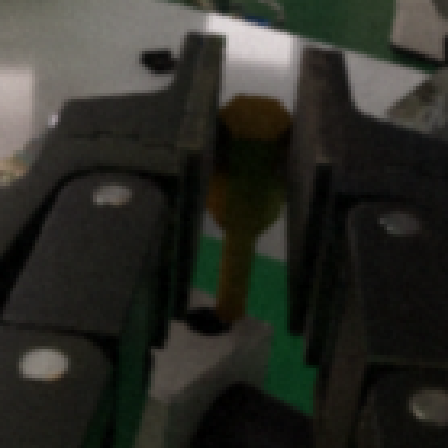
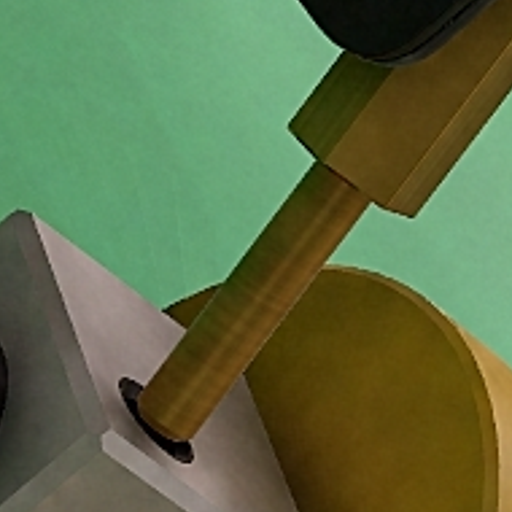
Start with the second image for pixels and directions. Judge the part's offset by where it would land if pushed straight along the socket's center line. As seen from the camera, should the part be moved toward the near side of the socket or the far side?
far
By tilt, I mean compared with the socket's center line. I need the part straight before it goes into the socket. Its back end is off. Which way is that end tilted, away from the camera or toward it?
Away from the camera.
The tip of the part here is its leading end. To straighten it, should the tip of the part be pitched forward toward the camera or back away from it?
The tip should be pitched back away from the camera.
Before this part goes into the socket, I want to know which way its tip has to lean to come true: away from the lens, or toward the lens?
Away from the lens
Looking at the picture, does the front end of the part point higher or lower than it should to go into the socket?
lower
